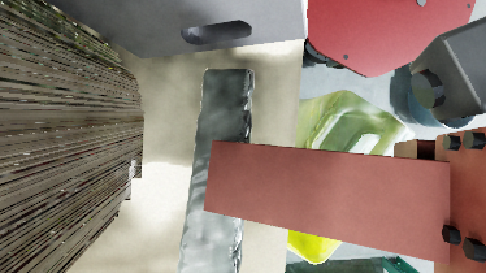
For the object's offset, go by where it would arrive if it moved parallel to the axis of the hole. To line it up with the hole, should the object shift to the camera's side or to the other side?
the camera's side

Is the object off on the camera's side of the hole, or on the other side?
the other side

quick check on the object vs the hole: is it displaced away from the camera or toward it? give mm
away from the camera, 18 mm

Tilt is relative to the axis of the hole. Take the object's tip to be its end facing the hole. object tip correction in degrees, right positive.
-3

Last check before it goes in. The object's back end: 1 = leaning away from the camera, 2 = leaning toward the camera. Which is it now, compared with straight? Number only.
1

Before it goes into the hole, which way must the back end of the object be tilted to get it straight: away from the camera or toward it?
The back end must be tilted 5° toward the camera.

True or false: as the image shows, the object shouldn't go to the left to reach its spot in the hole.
False

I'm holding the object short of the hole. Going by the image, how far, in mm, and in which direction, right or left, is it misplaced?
5 mm, right
